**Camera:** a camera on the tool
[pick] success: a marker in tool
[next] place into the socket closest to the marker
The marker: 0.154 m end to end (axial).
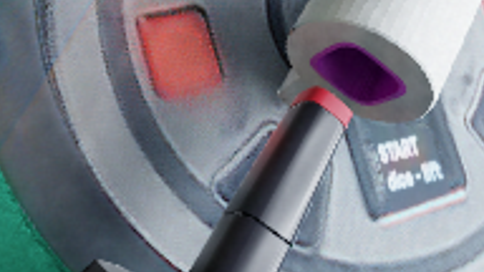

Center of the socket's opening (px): [356, 75]
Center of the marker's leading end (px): [325, 102]
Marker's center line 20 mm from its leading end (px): [289, 169]
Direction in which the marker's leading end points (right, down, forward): [0.47, -0.79, 0.40]
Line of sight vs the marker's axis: 60°
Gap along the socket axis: 10 mm
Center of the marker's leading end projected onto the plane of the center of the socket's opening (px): [341, 72]
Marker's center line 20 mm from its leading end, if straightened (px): [288, 170]

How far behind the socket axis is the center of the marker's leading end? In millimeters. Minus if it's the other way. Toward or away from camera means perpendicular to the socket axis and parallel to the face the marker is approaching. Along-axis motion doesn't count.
2
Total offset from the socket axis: 4 mm
